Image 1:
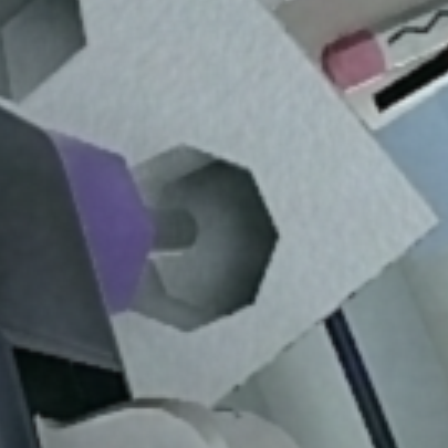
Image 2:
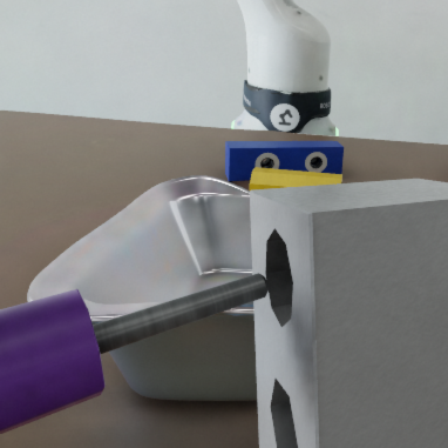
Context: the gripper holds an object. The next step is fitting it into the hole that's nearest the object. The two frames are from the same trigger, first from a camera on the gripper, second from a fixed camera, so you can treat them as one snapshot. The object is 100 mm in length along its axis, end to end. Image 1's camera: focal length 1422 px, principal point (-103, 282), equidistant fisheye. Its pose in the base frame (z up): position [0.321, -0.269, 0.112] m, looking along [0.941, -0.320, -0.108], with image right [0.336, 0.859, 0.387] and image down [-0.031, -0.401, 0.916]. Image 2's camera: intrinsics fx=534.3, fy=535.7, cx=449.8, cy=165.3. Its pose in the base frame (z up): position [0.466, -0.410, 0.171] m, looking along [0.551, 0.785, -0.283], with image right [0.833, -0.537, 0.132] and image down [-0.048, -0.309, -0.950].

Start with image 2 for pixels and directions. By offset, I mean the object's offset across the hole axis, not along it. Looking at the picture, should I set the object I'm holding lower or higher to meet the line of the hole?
higher
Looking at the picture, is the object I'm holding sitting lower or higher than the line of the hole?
lower
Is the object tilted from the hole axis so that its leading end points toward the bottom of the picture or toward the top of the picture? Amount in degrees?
Up, 8.8 deg
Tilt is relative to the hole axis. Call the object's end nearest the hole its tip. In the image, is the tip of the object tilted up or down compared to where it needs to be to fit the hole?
up
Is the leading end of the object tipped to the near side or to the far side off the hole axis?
Far side
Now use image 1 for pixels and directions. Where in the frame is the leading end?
(177, 230)
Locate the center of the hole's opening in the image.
(185, 238)
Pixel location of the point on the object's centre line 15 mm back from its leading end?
(133, 232)
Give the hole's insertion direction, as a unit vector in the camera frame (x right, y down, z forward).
[0.34, -0.03, 0.94]
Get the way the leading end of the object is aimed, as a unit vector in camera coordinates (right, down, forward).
[0.52, -0.05, 0.85]
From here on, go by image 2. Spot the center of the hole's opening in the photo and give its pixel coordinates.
(278, 277)
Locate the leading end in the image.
(264, 284)
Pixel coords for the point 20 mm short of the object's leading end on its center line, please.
(176, 313)
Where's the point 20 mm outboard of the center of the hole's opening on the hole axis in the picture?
(188, 292)
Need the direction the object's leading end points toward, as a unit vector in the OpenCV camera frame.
[0.72, -0.17, 0.67]
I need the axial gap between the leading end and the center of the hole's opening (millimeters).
3.4 mm
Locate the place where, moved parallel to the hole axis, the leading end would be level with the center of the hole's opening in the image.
(278, 281)
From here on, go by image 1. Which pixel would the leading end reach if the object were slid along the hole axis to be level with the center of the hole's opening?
(181, 230)
